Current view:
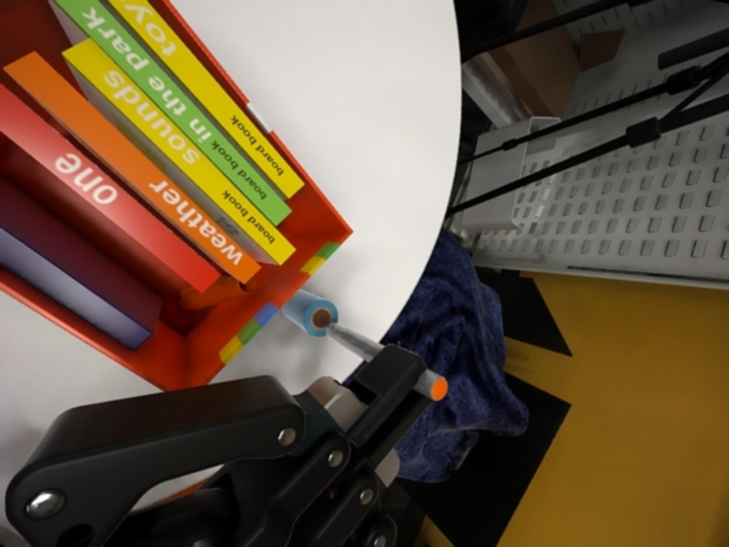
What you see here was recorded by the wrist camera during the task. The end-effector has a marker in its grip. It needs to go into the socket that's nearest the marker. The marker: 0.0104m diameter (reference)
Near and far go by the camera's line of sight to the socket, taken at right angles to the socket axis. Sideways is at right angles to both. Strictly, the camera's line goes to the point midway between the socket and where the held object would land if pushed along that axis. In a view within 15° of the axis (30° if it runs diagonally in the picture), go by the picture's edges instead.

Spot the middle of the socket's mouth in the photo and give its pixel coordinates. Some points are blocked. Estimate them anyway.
[321, 318]
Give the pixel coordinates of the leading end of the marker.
[325, 326]
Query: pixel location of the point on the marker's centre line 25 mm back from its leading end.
[343, 336]
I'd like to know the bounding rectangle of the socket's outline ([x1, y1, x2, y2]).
[312, 309, 330, 328]
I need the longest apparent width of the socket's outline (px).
19
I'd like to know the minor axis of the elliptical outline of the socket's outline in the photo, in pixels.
17
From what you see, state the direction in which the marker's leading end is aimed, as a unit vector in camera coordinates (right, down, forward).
[-0.51, -0.08, 0.86]
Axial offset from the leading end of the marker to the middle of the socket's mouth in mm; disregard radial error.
5.6 mm
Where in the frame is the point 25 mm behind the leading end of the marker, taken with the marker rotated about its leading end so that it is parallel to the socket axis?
[343, 337]
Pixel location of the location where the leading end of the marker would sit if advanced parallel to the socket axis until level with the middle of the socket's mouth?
[322, 324]
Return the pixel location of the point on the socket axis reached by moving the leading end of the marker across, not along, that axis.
[325, 320]
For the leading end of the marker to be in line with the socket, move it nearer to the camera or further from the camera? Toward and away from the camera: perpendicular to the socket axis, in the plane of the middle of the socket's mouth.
Nearer
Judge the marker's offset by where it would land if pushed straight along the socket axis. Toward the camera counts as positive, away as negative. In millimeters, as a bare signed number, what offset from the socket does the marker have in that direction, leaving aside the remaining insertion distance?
-2.5
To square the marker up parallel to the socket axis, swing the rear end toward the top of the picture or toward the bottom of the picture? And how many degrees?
1° down
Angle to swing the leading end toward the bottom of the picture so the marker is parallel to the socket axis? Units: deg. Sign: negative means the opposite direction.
-1
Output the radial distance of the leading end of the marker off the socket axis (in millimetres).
3.7
